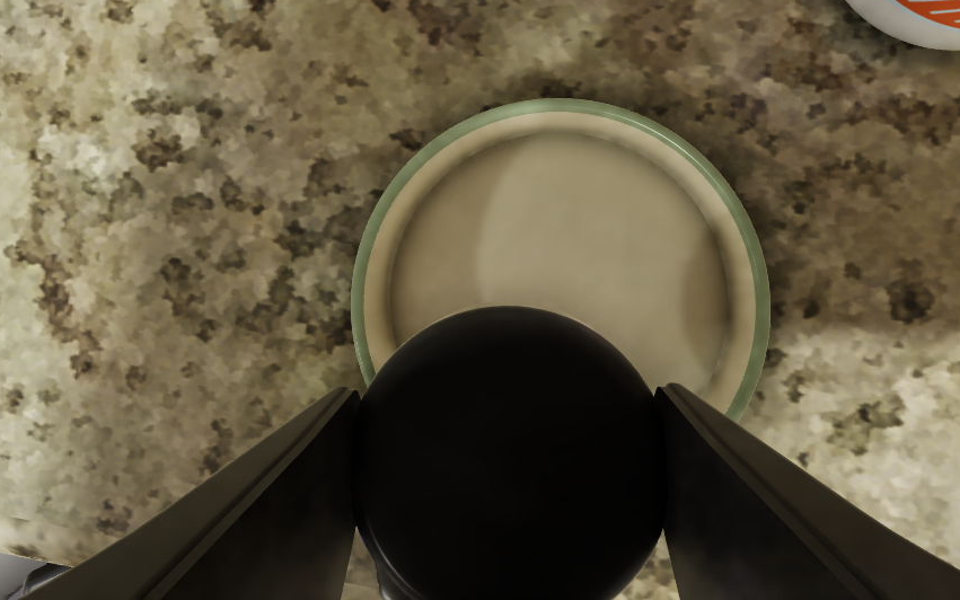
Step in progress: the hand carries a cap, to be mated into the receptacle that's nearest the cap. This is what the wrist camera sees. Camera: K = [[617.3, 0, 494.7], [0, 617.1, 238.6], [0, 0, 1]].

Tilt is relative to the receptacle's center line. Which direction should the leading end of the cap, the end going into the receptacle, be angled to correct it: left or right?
right

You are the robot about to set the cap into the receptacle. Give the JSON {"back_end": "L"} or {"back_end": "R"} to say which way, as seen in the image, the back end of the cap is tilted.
{"back_end": "R"}

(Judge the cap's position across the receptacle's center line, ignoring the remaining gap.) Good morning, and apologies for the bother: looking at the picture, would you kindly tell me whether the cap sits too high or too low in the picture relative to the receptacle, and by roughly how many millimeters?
Too low, by 18 mm

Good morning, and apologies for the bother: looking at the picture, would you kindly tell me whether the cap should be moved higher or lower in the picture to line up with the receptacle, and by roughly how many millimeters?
Higher, by 18 mm

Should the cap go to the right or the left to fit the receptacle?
It should go to the right.

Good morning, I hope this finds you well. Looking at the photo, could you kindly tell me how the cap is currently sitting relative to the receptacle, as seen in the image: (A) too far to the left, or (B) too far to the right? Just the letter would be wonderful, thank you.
A
